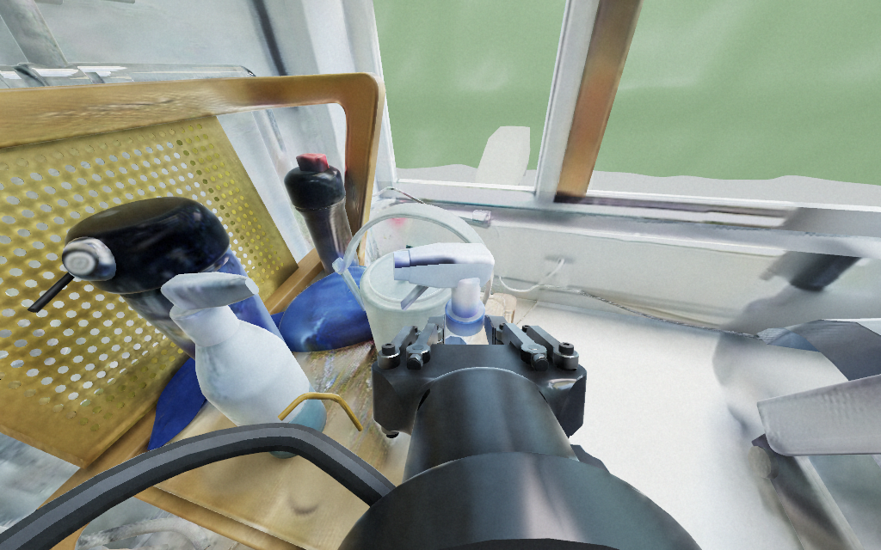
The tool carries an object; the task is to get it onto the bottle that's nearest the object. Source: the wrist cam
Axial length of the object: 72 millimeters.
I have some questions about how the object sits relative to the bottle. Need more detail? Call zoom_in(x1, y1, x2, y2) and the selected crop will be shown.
zoom_in(370, 220, 540, 390)
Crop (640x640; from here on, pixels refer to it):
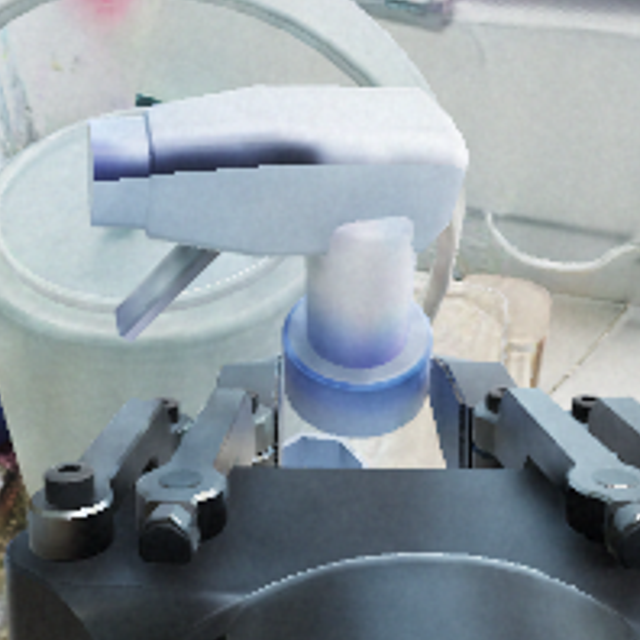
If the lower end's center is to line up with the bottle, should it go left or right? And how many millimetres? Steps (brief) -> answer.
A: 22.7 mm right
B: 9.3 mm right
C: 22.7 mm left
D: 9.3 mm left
Lower end at (355, 380), bottle at (315, 474)
Gap along the axis ≈ 32.1 mm
Pushed straight on, it lands at (353, 470)
Its miss has a component of 38.6 px right
Scale that way ≈ 4.14 px/mm
Offset = 38.6 / 4.14 = 9.3 mm
=> D
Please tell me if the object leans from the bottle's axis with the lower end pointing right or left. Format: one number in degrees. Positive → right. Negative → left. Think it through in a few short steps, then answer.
Lower end at (355, 380)
50 mm back along its center line: (361, 206)
If it were straight, that would be at (358, 203)
The difference has a component of 2.6 px right
At about 5.22 px/mm, that's 2.6 / 5.22 = 0.5 mm
Its rear end leans asin(0.5 / 50) = 1° that way, so its lower end points left
=> -1
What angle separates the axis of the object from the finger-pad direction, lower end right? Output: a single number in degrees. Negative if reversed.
0
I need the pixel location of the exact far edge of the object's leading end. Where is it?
(354, 328)
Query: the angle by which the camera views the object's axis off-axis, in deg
41°
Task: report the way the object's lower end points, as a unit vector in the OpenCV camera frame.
[0.03, 0.78, 0.63]
